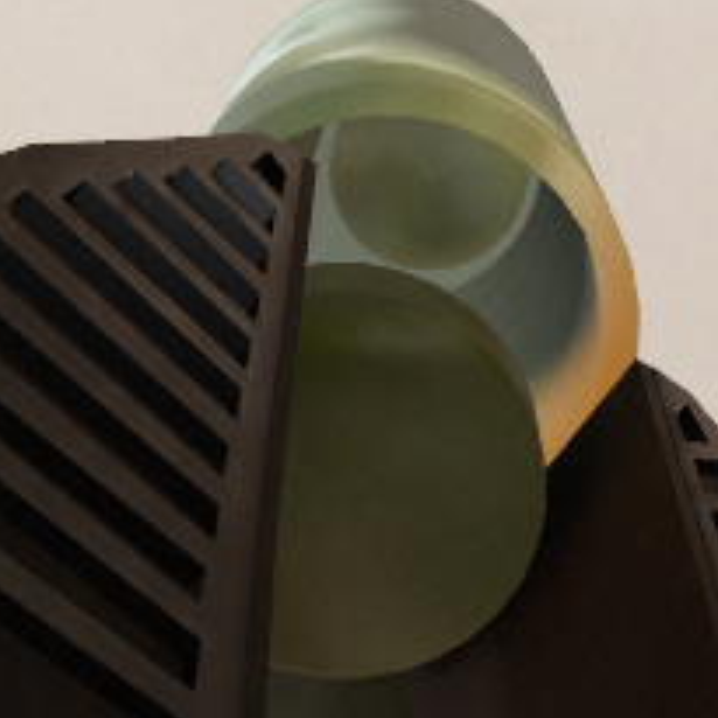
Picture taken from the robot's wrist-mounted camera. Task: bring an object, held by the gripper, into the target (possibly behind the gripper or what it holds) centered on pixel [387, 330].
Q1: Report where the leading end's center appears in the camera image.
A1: [343, 447]
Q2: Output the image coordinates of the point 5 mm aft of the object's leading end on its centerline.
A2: [340, 480]
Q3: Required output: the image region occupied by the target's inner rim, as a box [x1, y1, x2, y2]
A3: [169, 116, 603, 535]
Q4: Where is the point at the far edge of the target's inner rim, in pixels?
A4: [375, 538]
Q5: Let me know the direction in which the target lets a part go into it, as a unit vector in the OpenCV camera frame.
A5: [0.03, -0.15, 0.99]
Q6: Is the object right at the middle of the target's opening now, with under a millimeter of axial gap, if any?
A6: no
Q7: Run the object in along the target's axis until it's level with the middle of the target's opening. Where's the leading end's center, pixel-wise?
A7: [350, 366]
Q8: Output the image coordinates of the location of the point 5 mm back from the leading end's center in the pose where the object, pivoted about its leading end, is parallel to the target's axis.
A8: [341, 477]
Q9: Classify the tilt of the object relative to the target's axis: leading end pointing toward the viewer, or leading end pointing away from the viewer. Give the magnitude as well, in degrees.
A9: toward, 2°
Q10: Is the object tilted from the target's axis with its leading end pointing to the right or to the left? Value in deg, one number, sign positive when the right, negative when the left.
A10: 0
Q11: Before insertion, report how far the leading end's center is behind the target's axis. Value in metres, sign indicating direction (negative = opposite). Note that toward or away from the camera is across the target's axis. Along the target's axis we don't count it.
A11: 0.003
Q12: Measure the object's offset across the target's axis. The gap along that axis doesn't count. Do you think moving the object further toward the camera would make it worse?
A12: No
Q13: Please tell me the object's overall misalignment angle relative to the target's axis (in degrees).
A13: 2°
